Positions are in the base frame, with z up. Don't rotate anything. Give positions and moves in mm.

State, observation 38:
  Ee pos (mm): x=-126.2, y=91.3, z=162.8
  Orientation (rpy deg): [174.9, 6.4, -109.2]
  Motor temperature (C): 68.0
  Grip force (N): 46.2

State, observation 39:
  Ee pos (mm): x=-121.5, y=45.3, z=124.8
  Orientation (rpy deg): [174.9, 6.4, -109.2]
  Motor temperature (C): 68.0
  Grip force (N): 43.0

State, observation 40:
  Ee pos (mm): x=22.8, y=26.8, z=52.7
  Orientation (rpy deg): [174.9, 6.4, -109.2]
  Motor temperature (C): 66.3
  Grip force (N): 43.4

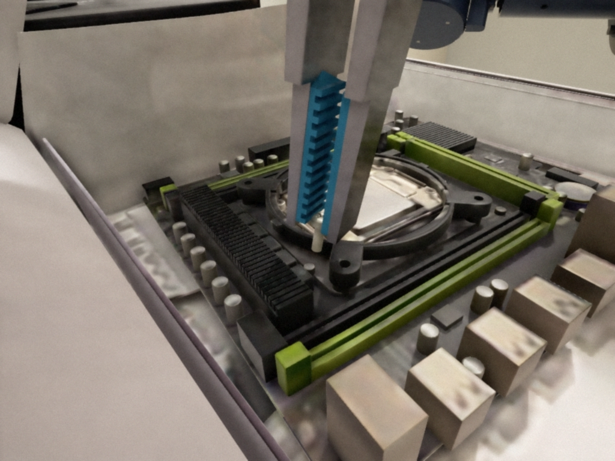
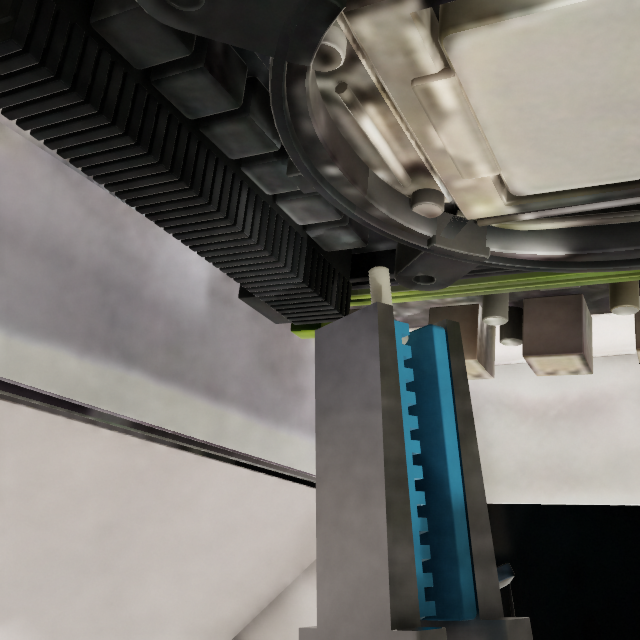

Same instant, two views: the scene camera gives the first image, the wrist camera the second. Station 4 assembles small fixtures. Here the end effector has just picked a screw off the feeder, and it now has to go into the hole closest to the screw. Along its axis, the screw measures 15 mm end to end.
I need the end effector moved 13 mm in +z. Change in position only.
x=0.0, y=0.0, z=13.0
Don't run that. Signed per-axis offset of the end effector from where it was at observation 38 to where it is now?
x=149.0, y=-64.5, z=-110.1
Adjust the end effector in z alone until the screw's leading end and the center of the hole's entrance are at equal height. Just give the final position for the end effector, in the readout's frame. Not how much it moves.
x=22.8, y=26.8, z=50.8
